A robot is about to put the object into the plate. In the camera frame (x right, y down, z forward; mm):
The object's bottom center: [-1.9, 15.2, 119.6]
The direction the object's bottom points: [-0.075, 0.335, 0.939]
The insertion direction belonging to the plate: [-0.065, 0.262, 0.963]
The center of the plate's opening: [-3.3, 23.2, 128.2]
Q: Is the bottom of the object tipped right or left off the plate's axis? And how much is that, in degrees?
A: 1° left

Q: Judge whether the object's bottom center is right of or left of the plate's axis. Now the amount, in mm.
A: 1 mm right

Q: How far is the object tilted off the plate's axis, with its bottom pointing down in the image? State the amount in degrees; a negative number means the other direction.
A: +4

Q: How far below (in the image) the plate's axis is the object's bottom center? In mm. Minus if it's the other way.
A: -5
